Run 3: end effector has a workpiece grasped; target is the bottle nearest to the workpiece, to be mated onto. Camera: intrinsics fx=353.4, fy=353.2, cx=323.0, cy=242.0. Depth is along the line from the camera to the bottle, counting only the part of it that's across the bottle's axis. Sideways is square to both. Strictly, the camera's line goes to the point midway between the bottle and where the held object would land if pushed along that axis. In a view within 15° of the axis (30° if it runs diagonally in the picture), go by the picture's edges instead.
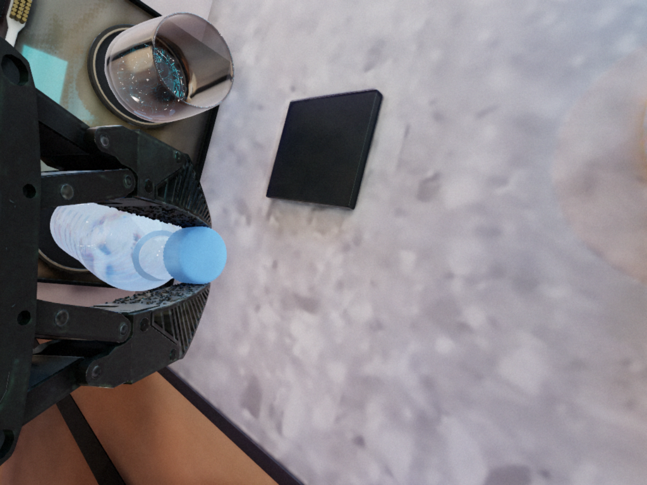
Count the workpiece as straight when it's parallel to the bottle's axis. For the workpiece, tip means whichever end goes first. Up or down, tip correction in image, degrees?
Up 12°

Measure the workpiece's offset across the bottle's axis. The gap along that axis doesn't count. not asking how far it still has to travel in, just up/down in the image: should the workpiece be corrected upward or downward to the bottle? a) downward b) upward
a

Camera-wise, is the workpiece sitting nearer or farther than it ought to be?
nearer

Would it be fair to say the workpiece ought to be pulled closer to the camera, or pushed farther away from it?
pushed

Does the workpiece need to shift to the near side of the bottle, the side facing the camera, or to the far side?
far
